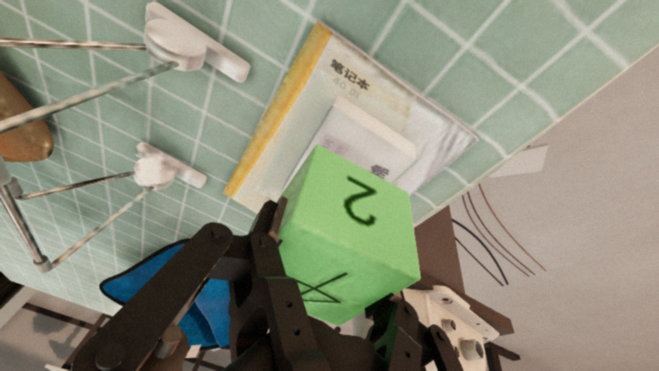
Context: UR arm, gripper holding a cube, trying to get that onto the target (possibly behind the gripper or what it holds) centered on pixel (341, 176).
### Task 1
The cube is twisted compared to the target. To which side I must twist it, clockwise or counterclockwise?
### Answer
Counterclockwise
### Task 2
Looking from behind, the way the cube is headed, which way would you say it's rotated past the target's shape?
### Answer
Clockwise.
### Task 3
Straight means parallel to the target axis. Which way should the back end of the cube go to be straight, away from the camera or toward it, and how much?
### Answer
Away from the camera, 5 degrees.
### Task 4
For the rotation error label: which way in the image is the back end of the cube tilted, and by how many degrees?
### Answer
Right, 2°
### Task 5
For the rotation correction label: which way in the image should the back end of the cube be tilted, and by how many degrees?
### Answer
Left, 2°
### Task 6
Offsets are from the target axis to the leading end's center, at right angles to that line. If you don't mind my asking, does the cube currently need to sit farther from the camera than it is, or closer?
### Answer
farther
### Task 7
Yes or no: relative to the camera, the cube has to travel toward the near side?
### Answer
No
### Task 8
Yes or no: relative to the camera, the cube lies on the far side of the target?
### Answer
No
